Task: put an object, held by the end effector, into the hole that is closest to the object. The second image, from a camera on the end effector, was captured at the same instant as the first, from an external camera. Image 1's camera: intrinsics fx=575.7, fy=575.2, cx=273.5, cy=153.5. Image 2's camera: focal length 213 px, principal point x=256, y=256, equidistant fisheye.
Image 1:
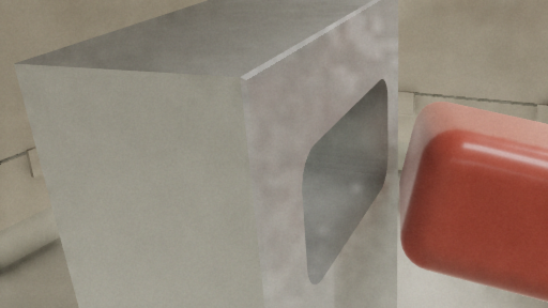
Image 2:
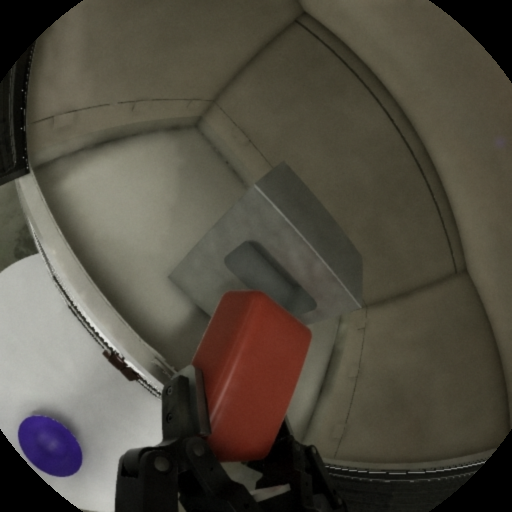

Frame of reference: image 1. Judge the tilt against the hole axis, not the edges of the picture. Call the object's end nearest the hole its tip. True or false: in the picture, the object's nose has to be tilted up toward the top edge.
False
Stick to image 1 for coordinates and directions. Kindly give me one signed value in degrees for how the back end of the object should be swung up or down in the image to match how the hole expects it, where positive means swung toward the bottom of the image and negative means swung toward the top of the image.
-6°
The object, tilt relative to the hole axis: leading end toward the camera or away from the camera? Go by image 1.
toward
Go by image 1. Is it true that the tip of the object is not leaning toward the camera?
No
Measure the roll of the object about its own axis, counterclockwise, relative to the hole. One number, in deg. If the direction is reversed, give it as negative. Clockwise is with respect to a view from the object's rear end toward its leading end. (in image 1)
-13
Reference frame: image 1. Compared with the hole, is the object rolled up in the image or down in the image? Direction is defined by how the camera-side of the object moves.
up
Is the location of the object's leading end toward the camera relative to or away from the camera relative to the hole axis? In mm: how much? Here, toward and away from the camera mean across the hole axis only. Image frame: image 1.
away, 11 mm
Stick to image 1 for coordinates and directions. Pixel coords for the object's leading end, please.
x=408, y=168
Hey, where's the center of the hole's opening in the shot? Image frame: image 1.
x=353, y=171
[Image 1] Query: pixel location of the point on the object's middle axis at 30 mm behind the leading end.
x=519, y=194
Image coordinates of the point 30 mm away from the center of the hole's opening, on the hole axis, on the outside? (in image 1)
x=469, y=186
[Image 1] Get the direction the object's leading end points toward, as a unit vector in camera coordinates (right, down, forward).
[-0.96, -0.23, 0.15]
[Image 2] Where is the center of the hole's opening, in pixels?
x=270, y=284
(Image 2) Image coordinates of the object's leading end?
x=273, y=310
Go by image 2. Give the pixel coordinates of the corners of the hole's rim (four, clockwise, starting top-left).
x=219, y=260, x=252, y=235, x=321, y=307, x=283, y=320
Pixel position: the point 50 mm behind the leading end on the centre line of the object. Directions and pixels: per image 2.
x=245, y=383
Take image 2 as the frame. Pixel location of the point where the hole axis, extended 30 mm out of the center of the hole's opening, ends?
x=252, y=320
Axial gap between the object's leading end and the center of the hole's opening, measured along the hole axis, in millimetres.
12 mm
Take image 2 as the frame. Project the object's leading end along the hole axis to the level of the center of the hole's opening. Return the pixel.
x=279, y=296
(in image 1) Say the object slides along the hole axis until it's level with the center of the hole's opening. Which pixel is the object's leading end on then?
x=366, y=162
